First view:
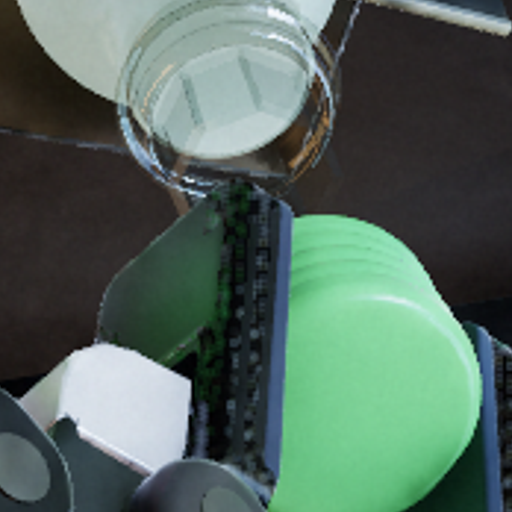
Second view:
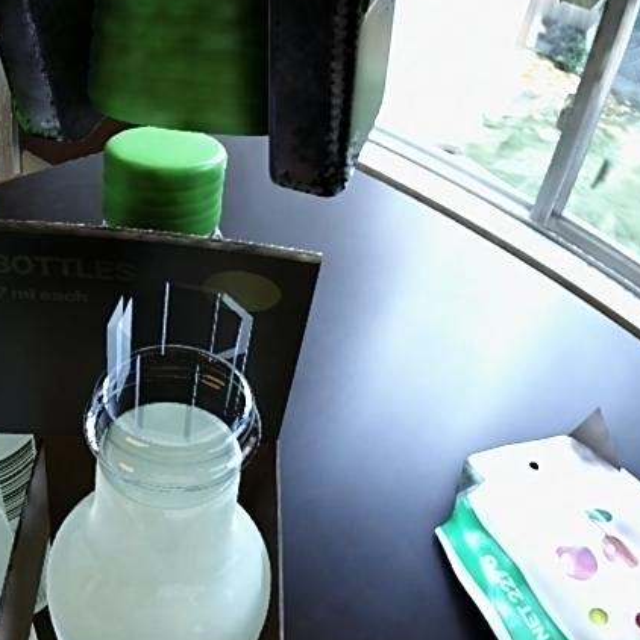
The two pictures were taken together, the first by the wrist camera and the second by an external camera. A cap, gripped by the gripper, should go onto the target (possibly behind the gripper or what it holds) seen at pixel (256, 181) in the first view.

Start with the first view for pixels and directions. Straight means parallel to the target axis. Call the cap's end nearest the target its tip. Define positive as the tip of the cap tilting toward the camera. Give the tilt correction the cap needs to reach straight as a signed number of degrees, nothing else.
6
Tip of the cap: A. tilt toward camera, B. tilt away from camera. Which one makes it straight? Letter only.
A
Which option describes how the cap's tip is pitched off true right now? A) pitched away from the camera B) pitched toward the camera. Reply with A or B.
A
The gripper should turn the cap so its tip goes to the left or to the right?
So the tip goes to the right.
